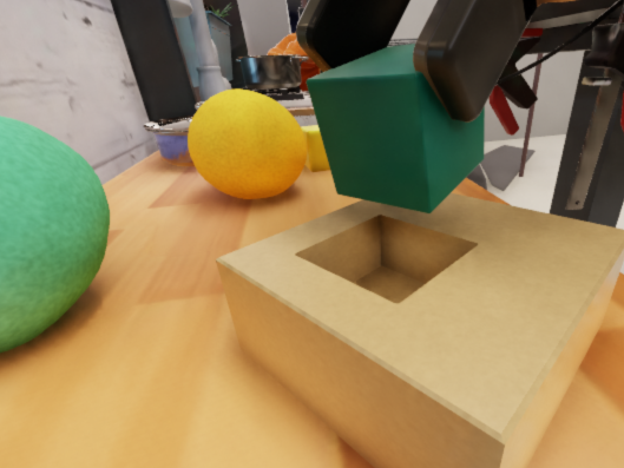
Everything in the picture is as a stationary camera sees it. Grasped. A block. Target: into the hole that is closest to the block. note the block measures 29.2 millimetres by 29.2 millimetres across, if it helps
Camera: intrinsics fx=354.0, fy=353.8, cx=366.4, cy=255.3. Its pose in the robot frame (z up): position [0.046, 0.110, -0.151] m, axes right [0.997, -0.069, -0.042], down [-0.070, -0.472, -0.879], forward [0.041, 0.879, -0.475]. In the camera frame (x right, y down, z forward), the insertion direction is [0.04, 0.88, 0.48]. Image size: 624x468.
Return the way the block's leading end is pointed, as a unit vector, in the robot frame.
[0.16, 0.15, -0.98]

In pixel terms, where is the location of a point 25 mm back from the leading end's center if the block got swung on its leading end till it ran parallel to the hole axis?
(412, 73)

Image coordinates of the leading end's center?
(410, 177)

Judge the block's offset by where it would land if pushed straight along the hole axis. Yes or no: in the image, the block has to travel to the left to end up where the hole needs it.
Yes

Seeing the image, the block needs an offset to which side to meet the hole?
The left

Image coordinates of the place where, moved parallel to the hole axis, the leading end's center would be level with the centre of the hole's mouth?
(409, 218)

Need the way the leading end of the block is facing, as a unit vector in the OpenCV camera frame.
[0.19, 0.78, 0.60]

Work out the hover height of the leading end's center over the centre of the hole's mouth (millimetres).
12 mm

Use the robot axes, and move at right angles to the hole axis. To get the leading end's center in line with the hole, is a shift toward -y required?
Yes

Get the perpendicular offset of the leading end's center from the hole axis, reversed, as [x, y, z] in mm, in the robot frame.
[-8.8, -18.3, 0.0]

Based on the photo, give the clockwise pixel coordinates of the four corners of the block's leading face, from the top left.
(336, 195), (396, 150), (485, 159), (430, 215)

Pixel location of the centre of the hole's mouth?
(386, 249)

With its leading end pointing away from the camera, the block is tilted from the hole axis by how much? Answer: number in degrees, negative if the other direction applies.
10

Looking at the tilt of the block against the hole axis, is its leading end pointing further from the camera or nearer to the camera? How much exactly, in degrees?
Further, 10 deg

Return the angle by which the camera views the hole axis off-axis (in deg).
63 deg

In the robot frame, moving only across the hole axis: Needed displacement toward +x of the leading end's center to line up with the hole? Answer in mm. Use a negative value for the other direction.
-9

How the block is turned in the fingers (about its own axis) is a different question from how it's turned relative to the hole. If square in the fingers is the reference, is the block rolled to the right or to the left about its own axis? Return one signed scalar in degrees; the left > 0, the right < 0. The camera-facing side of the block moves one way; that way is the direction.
-5

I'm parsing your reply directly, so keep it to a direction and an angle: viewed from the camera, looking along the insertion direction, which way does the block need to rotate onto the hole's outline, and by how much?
clockwise 4°

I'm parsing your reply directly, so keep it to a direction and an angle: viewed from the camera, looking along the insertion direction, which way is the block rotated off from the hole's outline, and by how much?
counterclockwise 4°

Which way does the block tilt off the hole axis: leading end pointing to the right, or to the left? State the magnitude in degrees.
Right, 8 deg

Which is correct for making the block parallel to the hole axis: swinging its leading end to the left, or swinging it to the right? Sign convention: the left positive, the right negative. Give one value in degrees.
8

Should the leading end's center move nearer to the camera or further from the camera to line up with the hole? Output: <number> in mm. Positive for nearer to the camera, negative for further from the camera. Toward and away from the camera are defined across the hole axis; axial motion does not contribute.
19

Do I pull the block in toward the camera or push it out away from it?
Pull it in toward the camera, 19 mm.
